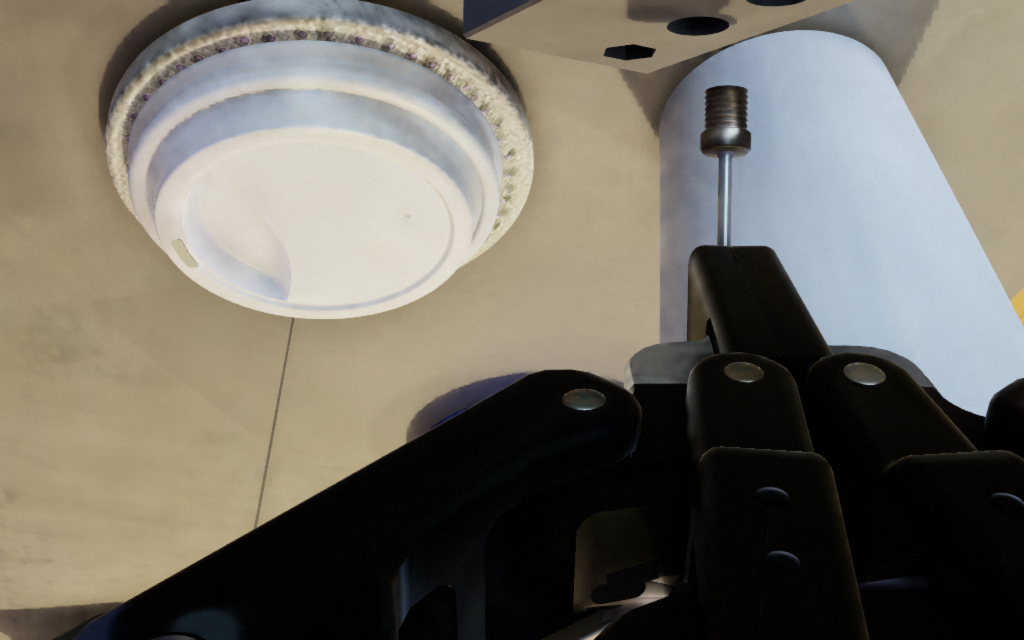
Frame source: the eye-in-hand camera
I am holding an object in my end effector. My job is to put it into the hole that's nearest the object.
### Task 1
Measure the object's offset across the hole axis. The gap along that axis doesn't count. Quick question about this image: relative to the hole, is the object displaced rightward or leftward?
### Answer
It's displaced rightward.
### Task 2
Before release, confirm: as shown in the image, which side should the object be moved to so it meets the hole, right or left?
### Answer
Left
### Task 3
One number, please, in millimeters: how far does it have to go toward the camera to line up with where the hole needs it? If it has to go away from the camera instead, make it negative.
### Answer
-1.5 mm
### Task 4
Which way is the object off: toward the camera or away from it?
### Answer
Toward the camera, 1.5 mm.
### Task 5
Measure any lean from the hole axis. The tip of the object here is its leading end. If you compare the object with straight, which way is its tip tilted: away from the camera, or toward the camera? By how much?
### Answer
Away from the camera, 3 degrees
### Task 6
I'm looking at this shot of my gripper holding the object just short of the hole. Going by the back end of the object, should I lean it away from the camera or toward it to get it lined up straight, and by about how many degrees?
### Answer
Away from the camera, 3°
